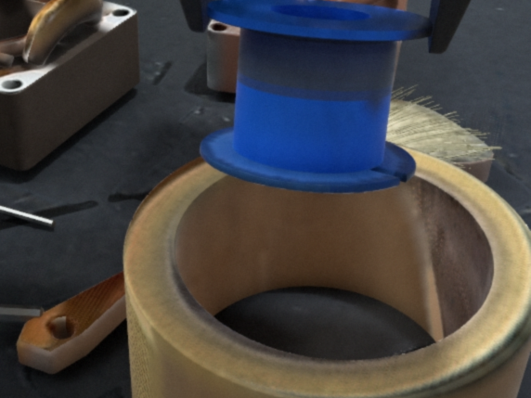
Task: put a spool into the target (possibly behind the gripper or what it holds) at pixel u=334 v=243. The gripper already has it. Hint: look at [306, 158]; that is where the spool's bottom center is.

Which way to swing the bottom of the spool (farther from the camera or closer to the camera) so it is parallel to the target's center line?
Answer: Farther
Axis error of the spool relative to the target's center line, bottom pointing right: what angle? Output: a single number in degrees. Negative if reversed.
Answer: 0
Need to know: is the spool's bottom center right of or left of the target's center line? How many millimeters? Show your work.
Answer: Bottom at [306, 158], target at [334, 243]
Gap along the axis ≈ 24.8 mm
Pushed straight in, it lands at [299, 241]
Its miss has a component of 34.3 px left
Scale that way ≈ 4.01 px/mm
Offset = 34.3 / 4.01 = 8.6 mm
Answer: Left, 8.6 mm
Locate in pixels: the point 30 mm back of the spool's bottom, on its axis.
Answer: [319, 30]
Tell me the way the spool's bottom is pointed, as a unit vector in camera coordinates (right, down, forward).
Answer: [-0.07, 0.94, 0.32]
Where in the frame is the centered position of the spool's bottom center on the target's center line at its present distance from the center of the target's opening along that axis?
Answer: [343, 160]
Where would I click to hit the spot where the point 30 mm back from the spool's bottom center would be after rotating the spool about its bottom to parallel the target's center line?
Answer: [316, 42]
